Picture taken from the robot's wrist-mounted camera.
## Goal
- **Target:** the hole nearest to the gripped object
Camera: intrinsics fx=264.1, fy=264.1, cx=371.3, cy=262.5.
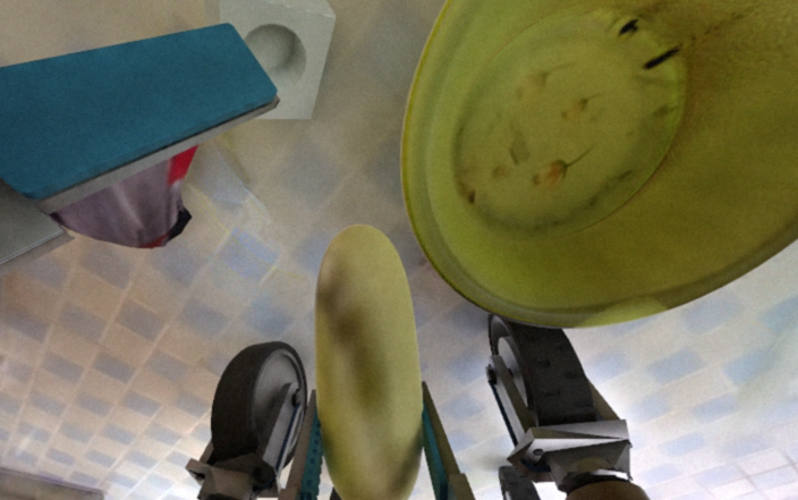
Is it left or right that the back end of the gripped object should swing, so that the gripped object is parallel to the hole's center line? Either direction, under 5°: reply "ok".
Right
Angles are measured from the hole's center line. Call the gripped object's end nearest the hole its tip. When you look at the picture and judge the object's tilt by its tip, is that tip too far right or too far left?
The tip is too far right.
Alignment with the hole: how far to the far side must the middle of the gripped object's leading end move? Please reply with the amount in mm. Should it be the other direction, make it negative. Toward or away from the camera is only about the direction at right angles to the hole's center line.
-0.7
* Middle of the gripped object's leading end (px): [358, 226]
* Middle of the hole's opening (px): [274, 62]
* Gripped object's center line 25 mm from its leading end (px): [361, 268]
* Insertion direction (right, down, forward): [-0.45, -0.87, 0.20]
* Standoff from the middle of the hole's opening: 133.2 mm
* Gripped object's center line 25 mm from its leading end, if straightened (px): [377, 263]
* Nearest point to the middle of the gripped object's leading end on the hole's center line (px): [358, 225]
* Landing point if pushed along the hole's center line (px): [274, 63]
